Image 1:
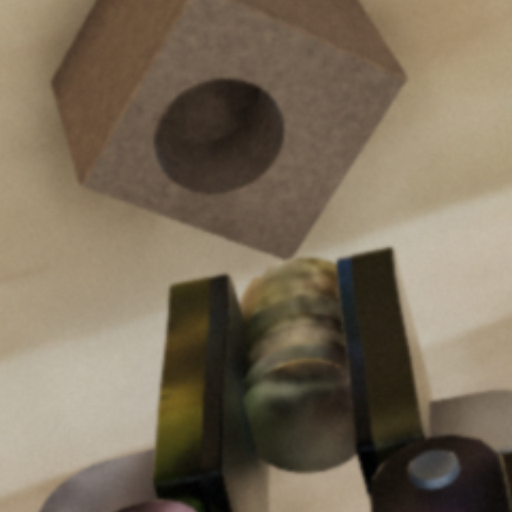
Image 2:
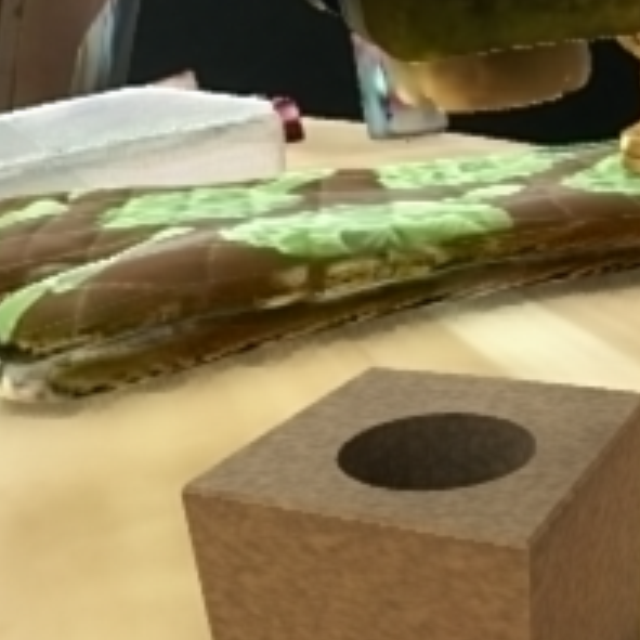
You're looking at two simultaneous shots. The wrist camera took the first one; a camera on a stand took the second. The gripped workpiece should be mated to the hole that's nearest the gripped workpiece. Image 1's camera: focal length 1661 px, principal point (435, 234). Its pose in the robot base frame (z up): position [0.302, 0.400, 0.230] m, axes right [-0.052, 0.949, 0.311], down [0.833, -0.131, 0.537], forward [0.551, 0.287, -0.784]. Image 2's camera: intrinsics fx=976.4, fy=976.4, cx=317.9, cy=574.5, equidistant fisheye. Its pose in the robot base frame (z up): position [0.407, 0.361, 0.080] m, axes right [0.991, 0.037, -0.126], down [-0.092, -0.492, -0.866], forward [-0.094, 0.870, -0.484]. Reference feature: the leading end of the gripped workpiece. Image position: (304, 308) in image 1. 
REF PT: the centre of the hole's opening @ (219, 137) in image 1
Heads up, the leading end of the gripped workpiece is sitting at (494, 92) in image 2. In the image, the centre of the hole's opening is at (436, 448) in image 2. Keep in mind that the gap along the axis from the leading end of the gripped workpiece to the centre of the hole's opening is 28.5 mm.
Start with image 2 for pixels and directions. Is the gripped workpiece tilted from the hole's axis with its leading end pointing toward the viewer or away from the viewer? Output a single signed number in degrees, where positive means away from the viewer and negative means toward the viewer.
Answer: 13

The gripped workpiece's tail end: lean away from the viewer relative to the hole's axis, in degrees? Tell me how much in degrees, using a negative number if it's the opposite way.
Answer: -13

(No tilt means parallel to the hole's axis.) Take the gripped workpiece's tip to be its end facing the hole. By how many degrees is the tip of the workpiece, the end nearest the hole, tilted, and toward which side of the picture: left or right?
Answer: 3° to the right

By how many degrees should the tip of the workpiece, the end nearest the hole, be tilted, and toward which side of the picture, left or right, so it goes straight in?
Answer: 3° to the left

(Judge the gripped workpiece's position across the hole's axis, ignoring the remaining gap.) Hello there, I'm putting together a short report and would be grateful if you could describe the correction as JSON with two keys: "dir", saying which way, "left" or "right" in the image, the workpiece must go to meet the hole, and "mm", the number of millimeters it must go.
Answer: {"dir": "left", "mm": 7.1}

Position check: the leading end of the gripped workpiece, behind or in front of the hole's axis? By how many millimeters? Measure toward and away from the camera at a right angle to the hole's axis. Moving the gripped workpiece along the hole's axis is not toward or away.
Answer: 4.4 mm behind

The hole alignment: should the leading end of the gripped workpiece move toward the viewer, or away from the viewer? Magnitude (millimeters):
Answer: 4.4 mm toward
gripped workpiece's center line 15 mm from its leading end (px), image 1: (308, 381)
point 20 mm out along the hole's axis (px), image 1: (255, 220)
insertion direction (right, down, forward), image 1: [-0.31, -0.54, 0.78]
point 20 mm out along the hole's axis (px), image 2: (413, 210)
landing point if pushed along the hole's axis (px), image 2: (518, 424)
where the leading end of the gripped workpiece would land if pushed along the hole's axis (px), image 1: (249, 183)

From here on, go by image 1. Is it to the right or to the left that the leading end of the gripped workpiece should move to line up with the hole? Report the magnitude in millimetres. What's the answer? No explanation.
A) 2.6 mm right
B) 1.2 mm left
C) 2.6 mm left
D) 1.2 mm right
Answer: B

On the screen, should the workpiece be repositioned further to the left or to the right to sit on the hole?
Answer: It should be repositioned further to the left.
